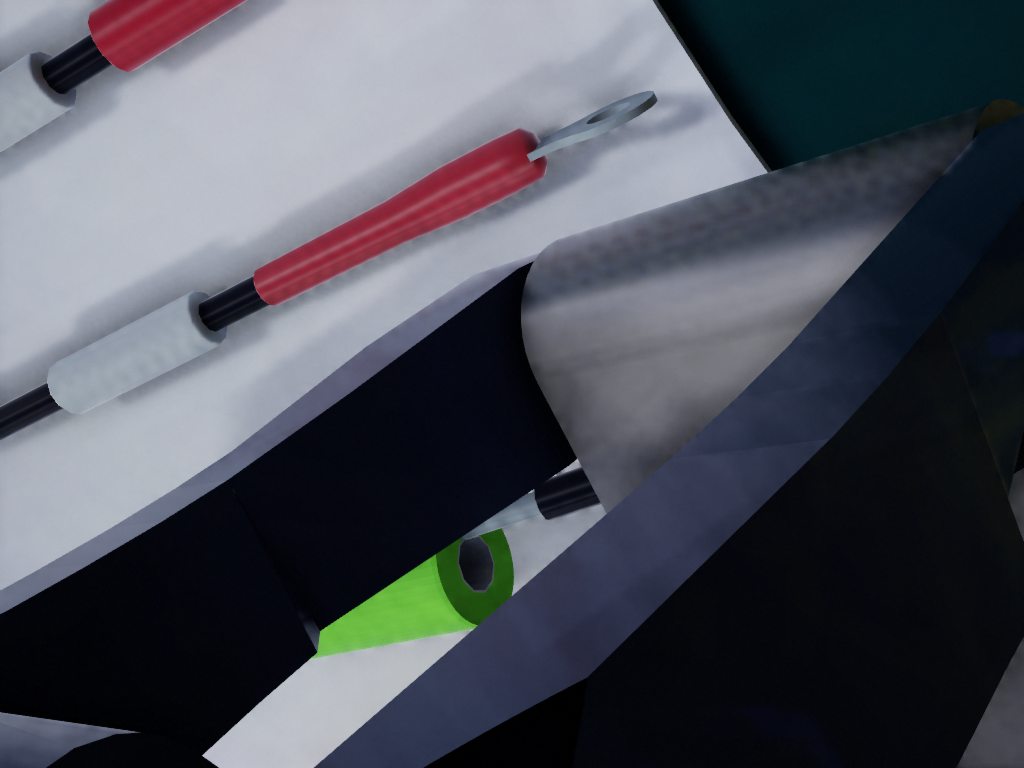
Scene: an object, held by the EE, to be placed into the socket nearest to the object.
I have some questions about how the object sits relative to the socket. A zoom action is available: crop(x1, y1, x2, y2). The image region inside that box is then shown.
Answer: crop(390, 450, 570, 630)
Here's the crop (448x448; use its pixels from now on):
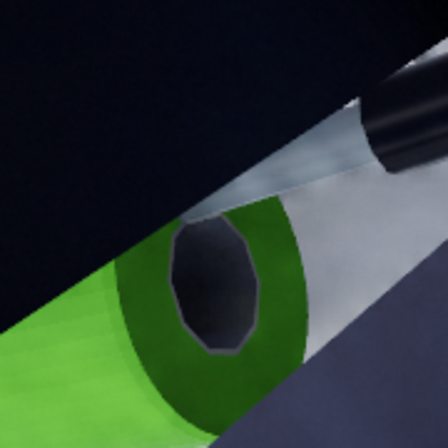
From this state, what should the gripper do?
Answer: Tilt the object's back end 4 degrees toward the bottom of the picture and 9 degrees nearer to the camera, pivoting on its leading end. Shift the object 3.9 mm toward the bottom of the picture and 1.8 mm further from the camera. Then guide it straight in.
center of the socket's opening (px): (215, 281)
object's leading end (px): (180, 196)
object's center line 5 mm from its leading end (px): (280, 162)
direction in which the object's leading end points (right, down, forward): [-0.86, 0.33, 0.39]
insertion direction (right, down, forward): [-0.80, 0.26, 0.55]
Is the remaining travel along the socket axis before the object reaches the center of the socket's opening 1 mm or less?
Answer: yes
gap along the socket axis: 0.5 mm
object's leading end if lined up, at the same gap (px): (224, 279)
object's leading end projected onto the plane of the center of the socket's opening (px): (170, 198)
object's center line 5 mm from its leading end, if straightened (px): (272, 173)
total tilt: 10 degrees
